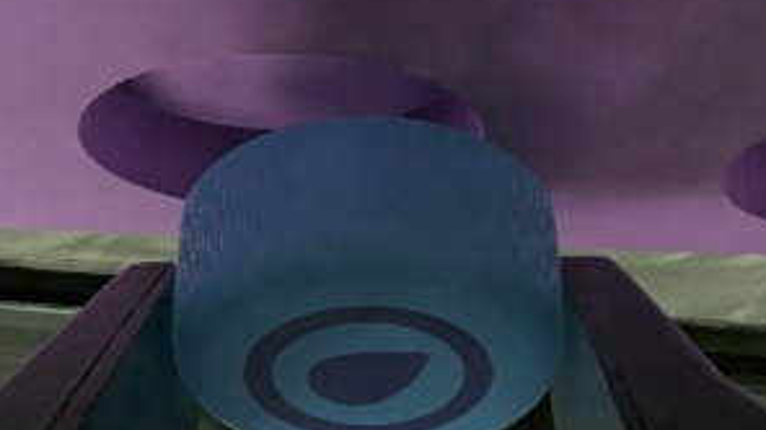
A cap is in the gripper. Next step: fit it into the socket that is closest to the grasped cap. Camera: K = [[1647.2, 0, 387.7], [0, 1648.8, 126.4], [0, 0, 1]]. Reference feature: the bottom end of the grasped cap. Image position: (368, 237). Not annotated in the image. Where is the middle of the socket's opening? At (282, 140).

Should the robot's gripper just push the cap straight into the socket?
No. Swing the cap's tail end 17 deg to the far side, pivoting on its leading end. Shift the cap 7.5 mm left and 4.9 mm to the near side. Then push it straight in.
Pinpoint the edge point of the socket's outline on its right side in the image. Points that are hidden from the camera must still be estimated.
(483, 141)
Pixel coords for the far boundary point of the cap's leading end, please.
(364, 340)
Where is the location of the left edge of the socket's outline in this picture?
(79, 140)
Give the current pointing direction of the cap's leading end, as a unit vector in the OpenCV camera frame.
[-0.01, -0.76, 0.64]
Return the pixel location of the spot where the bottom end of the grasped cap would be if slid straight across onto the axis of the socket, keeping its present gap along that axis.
(281, 218)
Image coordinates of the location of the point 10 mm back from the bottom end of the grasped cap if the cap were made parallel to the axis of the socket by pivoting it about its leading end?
(369, 348)
